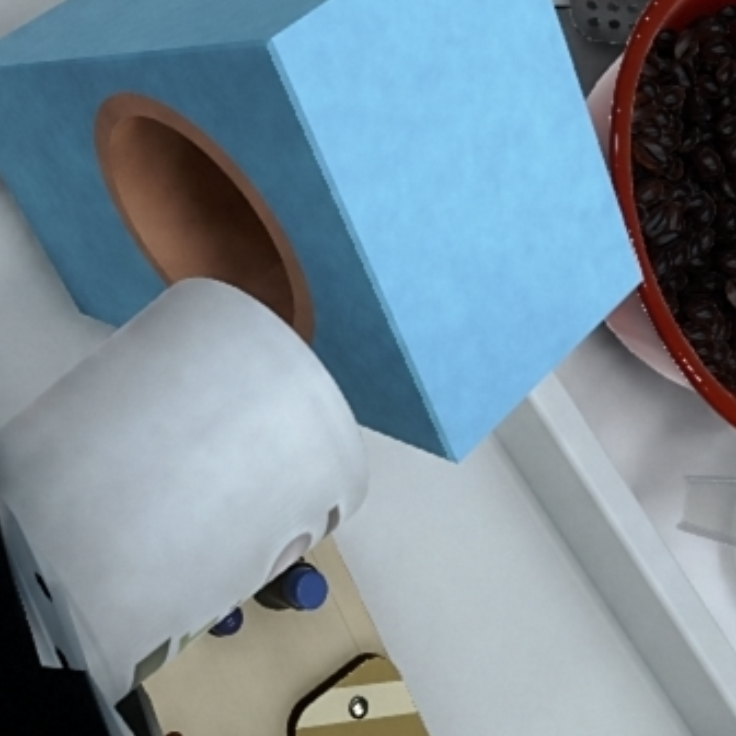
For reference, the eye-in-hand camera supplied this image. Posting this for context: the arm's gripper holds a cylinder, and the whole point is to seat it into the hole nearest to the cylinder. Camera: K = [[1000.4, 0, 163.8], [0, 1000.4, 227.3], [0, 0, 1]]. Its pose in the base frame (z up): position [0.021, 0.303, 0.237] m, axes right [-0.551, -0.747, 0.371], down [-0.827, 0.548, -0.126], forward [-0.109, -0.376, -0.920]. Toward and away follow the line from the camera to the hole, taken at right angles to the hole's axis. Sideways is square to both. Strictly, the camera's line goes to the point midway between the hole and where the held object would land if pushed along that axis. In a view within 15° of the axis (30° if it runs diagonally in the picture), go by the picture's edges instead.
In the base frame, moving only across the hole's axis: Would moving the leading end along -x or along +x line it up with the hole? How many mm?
25.0 mm +x
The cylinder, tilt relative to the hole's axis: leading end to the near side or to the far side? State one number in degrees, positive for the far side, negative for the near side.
6.7
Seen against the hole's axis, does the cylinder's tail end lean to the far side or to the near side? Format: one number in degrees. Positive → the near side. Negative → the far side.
6.7
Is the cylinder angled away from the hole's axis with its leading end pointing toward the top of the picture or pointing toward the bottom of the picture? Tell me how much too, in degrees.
2.2° down
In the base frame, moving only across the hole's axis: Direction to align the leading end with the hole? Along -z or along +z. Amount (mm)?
16.6 mm -z
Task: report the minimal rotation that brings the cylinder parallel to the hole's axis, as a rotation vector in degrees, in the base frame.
[-6, 0, 4]
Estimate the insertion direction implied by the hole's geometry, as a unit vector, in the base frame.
[0.00, -1.00, 0.00]
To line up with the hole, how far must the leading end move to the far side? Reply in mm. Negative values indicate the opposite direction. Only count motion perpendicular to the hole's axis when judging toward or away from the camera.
10.5
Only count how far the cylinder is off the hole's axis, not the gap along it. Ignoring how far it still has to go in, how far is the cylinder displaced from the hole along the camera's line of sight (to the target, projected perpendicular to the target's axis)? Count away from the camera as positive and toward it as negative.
-10.5 mm
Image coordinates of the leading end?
(258, 398)
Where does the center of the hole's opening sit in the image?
(196, 233)
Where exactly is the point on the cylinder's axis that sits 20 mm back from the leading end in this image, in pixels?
(166, 473)
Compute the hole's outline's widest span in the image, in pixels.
273
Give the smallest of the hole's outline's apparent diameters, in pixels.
109
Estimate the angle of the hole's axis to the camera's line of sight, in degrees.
66.6
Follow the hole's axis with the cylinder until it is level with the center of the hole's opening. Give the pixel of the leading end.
(319, 346)
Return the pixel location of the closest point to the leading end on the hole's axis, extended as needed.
(135, 278)
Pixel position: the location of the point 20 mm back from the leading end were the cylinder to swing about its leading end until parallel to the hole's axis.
(164, 479)
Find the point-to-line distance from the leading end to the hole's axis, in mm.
30.0
